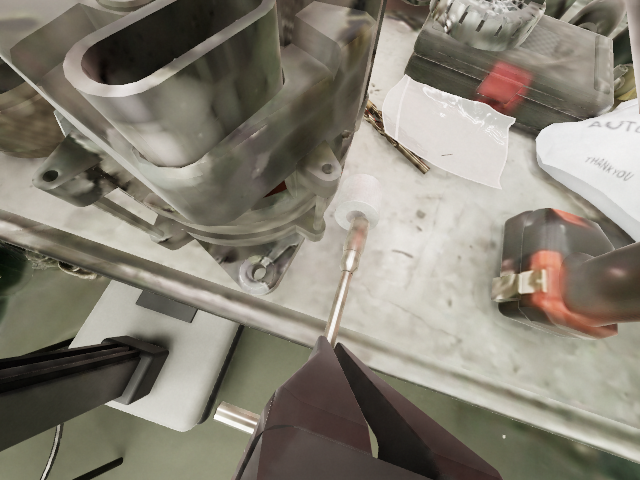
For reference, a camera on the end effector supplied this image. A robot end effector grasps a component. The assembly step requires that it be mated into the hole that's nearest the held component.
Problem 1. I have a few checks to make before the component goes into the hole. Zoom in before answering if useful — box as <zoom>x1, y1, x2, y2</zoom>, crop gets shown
<zoom>310, 180, 410, 280</zoom>
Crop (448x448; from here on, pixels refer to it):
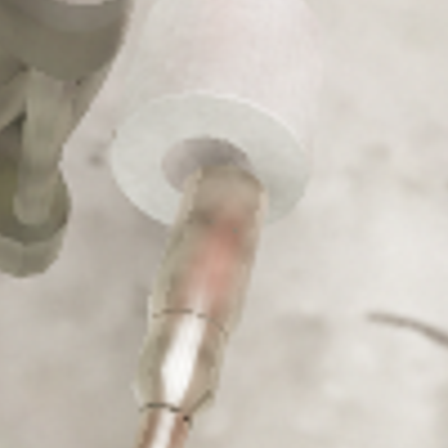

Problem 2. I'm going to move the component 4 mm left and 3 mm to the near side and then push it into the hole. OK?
No. Swing the component's rear end 4° right, pivoting on its leading end. Then make that move, and push it straight in.
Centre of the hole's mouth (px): [207, 170]
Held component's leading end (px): [226, 192]
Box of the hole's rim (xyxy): [160, 136, 254, 201]
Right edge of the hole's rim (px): [253, 177]
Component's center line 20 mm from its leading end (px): [202, 282]
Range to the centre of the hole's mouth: 17.0 cm
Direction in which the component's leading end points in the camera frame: [0.30, -0.77, 0.56]
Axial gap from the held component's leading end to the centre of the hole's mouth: 2 mm
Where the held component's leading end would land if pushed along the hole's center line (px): [227, 185]
